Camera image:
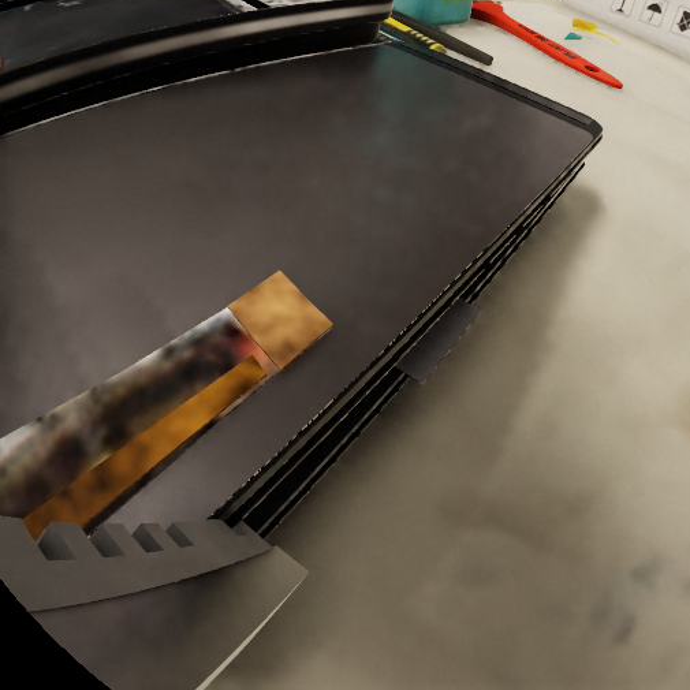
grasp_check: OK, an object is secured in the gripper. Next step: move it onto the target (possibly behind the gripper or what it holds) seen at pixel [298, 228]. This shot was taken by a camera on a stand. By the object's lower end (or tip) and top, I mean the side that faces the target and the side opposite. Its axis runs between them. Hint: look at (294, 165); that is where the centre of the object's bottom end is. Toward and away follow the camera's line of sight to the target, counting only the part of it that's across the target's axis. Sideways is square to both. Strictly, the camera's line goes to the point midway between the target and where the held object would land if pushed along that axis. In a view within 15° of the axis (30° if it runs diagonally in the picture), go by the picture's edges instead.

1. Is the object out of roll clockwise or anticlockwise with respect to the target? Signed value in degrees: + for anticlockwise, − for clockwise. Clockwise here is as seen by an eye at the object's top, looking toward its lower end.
0
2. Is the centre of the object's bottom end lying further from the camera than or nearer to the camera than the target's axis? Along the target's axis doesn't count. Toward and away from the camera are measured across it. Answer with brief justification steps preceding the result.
Lower end at (294, 165), target at (298, 228)
Gap along the axis ≈ 10.7 mm
Pushed straight on, it lands at (295, 215)
Its miss has a component of 13.0 px further from the camera
Scale that way ≈ 3.7 px/mm
Offset = 13.0 / 3.7 = 3.5 mm
Answer: further
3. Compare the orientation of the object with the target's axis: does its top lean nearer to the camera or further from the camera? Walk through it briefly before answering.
If it were straight, the object would be seen about 56° from end-on
It's seen about 59° from end-on
Its top leans 59 - 56 = 3° further from the camera, so its lower end points nearer to the camera
Answer: further
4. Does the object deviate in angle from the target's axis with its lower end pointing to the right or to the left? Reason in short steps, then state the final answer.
Lower end at (294, 165)
10 mm back along its center line: (298, 110)
If it were straight, that would be at (294, 111)
The difference has a component of 4.2 px to the right
At about 6.19 px/mm, that's 4.2 / 6.19 = 0.7 mm
Its top leans asin(0.7 / 10) = 4° that way, so its lower end points to the left
Answer: left
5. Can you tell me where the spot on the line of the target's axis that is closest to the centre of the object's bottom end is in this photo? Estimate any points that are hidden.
(297, 177)
